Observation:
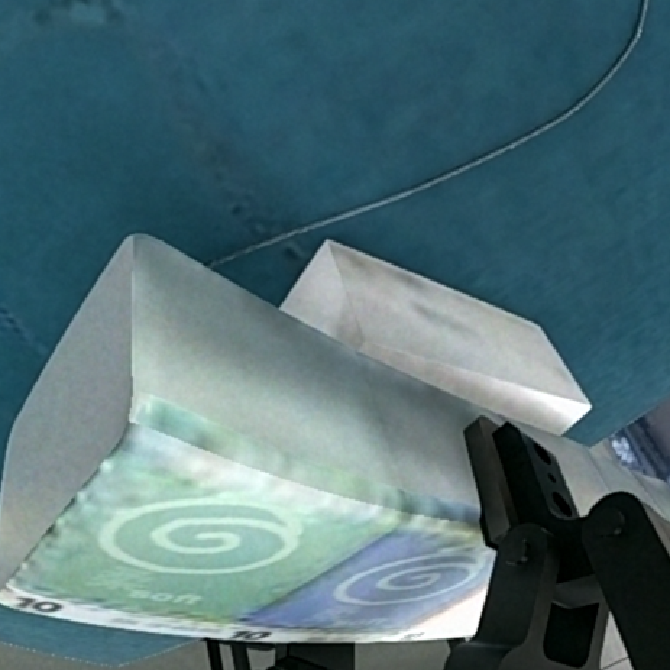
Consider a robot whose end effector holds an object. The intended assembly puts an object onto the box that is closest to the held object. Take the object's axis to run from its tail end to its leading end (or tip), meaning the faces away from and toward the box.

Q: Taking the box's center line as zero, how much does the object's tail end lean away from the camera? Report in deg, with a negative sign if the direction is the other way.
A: 0.0
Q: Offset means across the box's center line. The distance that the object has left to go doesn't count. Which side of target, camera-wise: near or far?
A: Near.
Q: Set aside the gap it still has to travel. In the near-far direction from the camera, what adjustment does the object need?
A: Move it farther from the camera.
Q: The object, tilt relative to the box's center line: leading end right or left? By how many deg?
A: 0.5 degrees right
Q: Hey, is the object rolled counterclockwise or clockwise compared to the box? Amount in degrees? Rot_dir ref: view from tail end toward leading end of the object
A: 8.6 degrees clockwise
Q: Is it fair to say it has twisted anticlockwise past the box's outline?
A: No
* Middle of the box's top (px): x=453, y=431
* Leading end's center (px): x=462, y=479
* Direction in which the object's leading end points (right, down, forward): [-0.26, -0.66, 0.70]
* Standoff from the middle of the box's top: 26.6 mm
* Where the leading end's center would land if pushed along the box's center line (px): x=436, y=420
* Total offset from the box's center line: 13.6 mm
